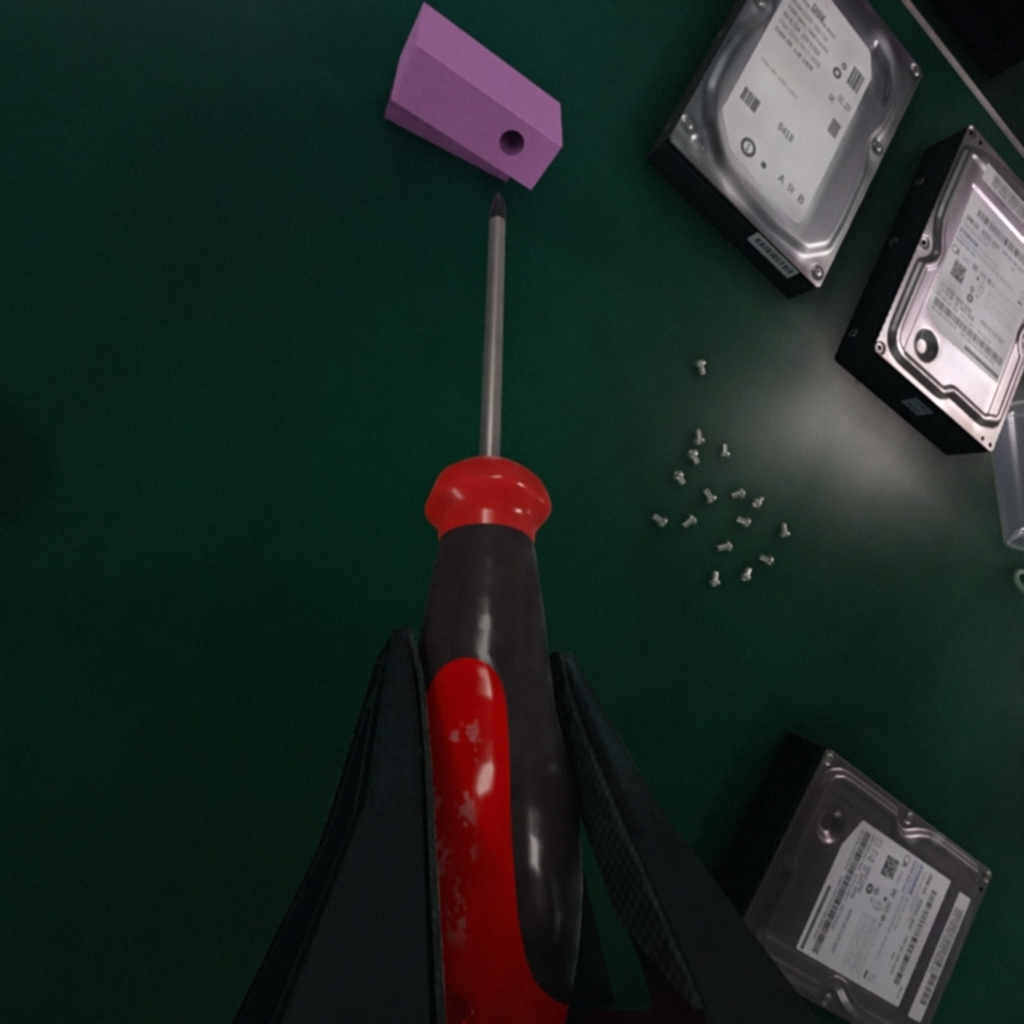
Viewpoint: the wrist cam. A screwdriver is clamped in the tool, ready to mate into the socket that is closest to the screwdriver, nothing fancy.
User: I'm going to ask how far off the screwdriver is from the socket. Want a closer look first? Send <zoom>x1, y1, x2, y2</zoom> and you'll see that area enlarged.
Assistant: <zoom>430, 110, 590, 270</zoom>
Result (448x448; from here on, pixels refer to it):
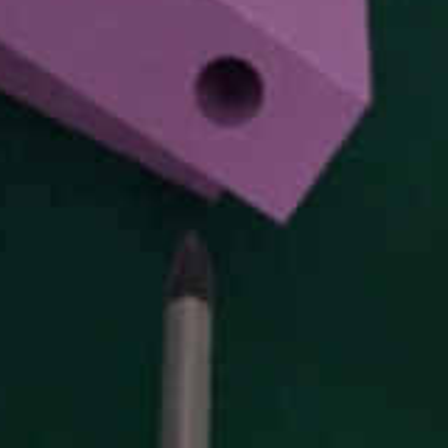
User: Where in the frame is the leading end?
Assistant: (191, 236)
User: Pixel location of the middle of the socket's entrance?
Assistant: (229, 92)
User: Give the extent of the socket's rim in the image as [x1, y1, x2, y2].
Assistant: [194, 55, 264, 127]
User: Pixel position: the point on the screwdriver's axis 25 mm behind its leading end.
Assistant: (184, 385)
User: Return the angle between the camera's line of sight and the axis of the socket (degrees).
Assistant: 28 degrees
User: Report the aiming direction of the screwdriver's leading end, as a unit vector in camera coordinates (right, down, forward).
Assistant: [0.02, -0.87, 0.50]
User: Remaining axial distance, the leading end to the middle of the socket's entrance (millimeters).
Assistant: 28.6 mm
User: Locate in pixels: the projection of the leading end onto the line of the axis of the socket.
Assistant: (225, 236)
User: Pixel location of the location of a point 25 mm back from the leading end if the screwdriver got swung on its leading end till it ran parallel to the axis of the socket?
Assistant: (185, 382)
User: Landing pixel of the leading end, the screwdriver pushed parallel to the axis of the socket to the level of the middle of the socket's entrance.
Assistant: (197, 91)
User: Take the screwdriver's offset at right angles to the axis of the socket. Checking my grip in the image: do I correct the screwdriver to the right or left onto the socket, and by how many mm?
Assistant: Right, 3.8 mm
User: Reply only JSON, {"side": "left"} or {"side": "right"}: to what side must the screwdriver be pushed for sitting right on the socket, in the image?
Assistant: {"side": "right"}
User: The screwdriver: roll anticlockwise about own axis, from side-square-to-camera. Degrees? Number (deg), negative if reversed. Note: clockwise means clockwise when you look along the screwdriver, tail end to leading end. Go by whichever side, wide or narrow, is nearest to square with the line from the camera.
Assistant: -30
